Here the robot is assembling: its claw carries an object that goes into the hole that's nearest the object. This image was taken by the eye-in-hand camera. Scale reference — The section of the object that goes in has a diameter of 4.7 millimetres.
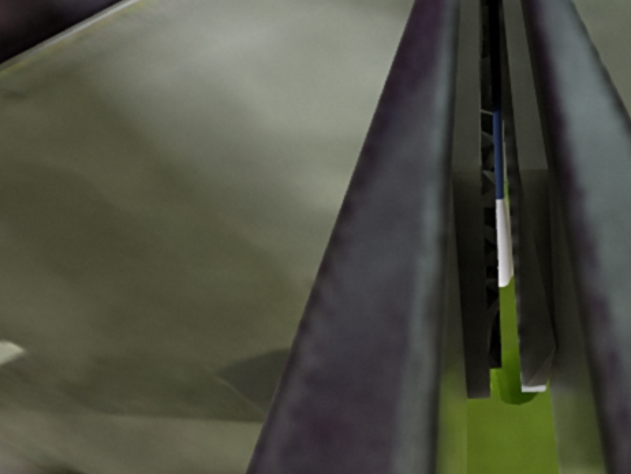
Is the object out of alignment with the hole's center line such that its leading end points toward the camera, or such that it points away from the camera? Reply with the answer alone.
toward

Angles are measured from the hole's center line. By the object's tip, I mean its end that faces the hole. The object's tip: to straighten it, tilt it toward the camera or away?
Away, by 20°.

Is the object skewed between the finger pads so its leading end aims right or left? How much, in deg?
0°

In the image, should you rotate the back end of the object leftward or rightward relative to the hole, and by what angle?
Leftward, 7°

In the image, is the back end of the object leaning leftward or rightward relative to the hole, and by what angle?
Rightward, 7°

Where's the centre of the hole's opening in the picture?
[516, 375]

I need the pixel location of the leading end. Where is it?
[500, 285]

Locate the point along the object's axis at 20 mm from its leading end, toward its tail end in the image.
[496, 165]

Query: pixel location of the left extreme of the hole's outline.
[488, 380]

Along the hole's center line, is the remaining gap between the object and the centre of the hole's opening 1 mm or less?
no

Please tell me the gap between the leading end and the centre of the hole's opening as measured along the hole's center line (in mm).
29

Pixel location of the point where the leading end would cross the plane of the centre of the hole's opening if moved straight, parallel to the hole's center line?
[517, 387]
